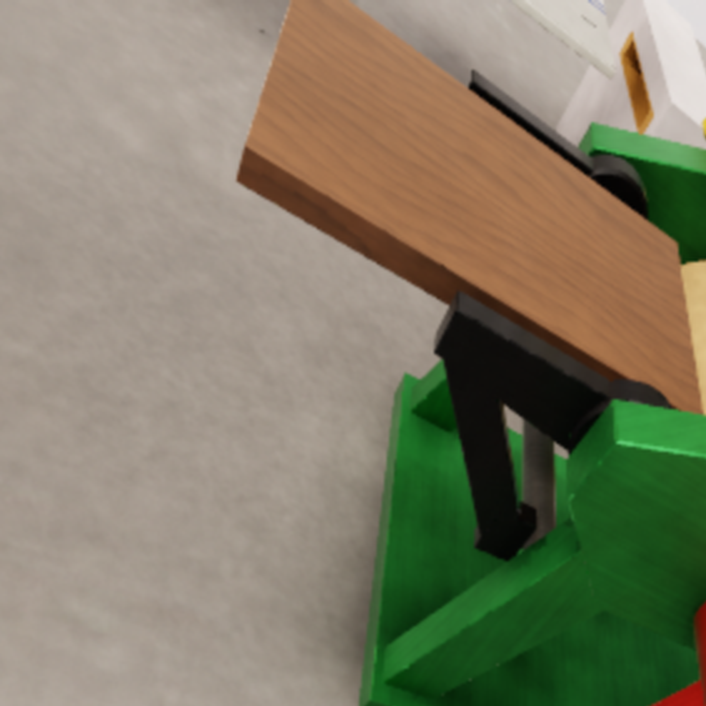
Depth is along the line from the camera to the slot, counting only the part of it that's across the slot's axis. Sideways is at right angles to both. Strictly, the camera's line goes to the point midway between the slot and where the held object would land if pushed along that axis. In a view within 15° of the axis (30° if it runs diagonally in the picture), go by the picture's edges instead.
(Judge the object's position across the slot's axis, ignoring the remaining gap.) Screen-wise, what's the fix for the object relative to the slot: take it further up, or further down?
Take it further down on the screen.

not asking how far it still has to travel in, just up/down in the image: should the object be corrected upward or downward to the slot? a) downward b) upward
a

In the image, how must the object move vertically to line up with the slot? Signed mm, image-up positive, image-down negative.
-5.4 mm
